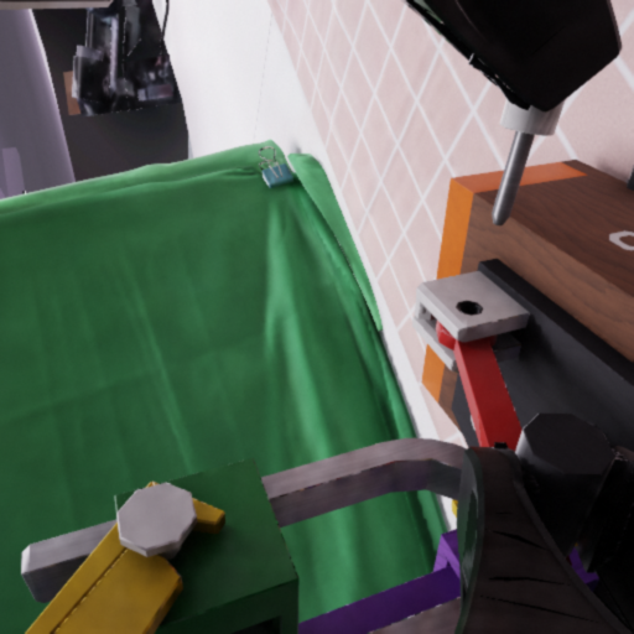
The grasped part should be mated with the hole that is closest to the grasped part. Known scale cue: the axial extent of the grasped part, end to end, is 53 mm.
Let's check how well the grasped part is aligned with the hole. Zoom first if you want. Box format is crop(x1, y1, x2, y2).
crop(320, 70, 620, 370)
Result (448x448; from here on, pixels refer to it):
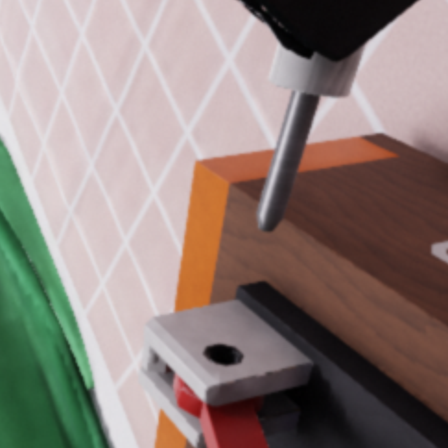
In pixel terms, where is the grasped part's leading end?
(265, 230)
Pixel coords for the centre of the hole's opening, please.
(223, 355)
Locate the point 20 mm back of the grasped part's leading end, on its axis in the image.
(297, 124)
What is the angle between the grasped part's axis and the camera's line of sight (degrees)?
75
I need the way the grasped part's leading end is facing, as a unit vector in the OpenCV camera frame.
[-0.14, 0.88, 0.46]
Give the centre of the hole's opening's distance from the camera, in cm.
18.6 cm
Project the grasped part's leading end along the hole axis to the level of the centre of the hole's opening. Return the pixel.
(239, 357)
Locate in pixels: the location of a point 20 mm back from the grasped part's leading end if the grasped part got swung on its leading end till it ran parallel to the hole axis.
(286, 127)
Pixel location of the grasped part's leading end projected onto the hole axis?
(247, 228)
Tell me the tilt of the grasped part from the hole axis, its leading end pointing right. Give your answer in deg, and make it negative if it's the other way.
-5
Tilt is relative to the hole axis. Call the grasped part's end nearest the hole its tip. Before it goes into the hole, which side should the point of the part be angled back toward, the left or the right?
It should be angled back toward the right.
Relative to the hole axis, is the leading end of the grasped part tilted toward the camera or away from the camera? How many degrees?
10° toward
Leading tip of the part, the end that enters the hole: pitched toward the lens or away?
Toward the lens
